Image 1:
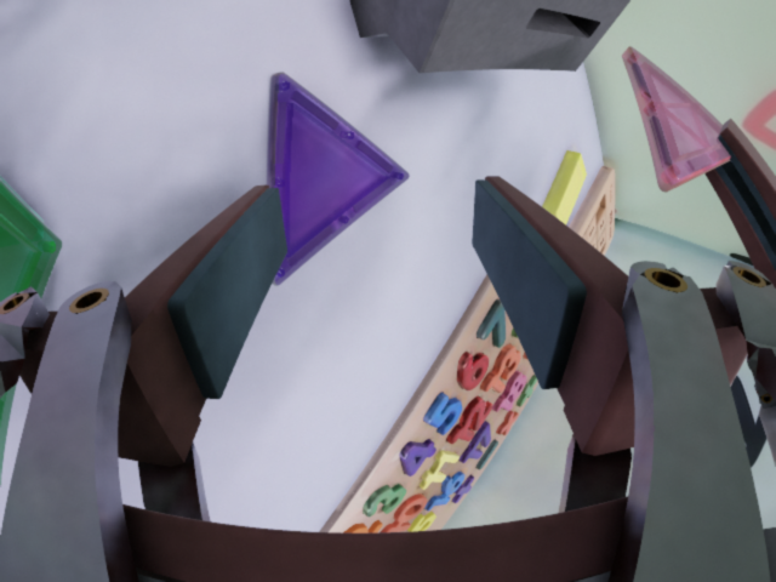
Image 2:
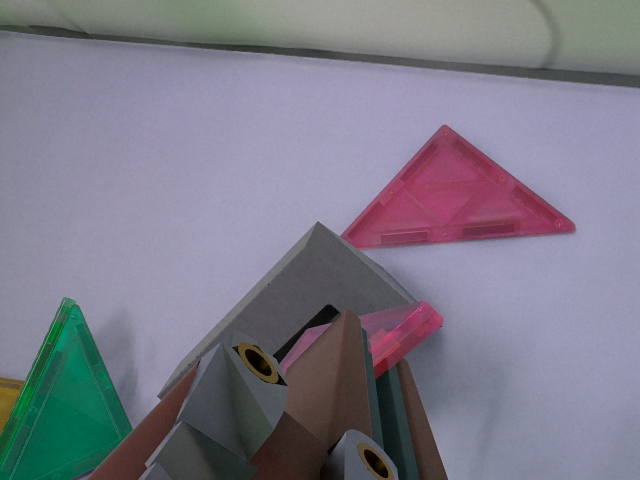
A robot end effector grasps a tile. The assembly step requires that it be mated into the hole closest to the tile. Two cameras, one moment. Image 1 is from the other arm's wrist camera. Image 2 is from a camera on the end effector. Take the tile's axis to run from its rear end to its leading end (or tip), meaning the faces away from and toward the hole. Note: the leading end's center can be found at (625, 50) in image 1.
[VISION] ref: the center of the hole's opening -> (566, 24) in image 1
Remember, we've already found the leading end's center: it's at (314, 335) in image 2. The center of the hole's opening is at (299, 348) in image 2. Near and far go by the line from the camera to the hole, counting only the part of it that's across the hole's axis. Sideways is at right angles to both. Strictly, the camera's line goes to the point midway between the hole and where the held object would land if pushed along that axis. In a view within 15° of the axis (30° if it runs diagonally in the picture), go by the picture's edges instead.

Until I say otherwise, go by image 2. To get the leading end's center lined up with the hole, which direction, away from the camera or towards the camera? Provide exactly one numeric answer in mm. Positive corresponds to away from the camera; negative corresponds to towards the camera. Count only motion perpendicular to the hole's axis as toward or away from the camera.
+17.3

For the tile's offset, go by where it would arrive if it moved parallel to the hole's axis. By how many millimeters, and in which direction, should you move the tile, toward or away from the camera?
17.3 mm away from the camera

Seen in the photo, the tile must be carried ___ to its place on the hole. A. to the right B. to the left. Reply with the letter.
B

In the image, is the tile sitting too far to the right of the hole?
Yes

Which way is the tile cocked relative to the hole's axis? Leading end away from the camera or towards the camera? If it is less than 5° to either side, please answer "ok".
ok

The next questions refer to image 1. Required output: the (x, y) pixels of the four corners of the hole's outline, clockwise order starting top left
(537, 7), (601, 22), (589, 38), (524, 28)

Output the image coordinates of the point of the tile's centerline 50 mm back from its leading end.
(713, 159)

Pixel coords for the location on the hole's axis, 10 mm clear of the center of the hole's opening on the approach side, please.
(584, 42)

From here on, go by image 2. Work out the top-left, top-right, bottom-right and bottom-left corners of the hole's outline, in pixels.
(252, 374), (328, 302), (350, 321), (272, 391)

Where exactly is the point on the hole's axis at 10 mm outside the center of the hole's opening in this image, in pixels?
(293, 365)

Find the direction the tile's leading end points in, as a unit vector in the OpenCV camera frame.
[0.17, -0.35, 0.92]

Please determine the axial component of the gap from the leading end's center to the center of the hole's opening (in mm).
16.8 mm

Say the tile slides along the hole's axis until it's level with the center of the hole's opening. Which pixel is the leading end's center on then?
(323, 309)

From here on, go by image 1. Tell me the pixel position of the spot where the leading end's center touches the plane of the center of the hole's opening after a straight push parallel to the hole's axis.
(596, 21)

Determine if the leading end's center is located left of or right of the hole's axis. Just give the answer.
Right

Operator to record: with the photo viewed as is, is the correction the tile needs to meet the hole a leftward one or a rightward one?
Leftward
